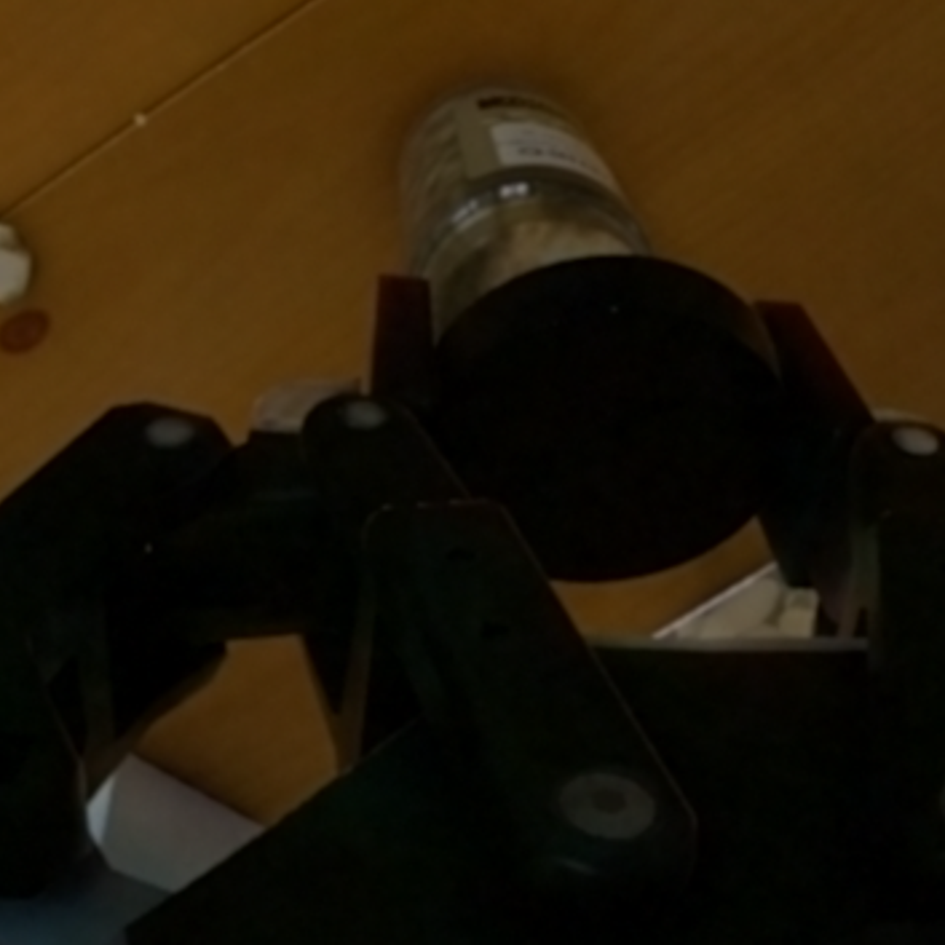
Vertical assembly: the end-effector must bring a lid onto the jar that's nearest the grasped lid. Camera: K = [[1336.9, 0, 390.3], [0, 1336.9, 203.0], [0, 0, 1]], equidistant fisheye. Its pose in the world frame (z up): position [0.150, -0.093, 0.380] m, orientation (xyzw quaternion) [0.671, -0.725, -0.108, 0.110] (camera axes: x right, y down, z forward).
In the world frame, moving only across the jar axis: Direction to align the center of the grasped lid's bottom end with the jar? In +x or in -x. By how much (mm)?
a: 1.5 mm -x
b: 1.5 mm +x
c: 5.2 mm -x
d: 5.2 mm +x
c
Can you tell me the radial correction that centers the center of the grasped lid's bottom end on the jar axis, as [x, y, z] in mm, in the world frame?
[-5.2, 3.2, 0.0]
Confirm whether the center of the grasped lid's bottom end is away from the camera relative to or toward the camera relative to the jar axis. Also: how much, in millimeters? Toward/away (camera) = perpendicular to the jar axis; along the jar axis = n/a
4.2 mm toward
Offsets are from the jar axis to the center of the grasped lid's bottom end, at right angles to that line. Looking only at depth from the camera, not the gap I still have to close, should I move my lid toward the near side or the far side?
Toward the far side.
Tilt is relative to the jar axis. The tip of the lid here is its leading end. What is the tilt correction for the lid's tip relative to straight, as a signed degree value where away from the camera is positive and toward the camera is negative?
+13°
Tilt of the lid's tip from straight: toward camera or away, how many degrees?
Toward, 13°
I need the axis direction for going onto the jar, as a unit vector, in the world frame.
[0.00, 0.00, -1.00]
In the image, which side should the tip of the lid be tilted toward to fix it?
Left
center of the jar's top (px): [544, 340]
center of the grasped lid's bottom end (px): [600, 400]
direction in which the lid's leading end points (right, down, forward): [0.03, -0.54, 0.84]
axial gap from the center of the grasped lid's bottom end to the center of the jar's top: 30.7 mm
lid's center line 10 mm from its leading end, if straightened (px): [613, 439]
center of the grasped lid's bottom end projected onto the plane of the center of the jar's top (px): [565, 304]
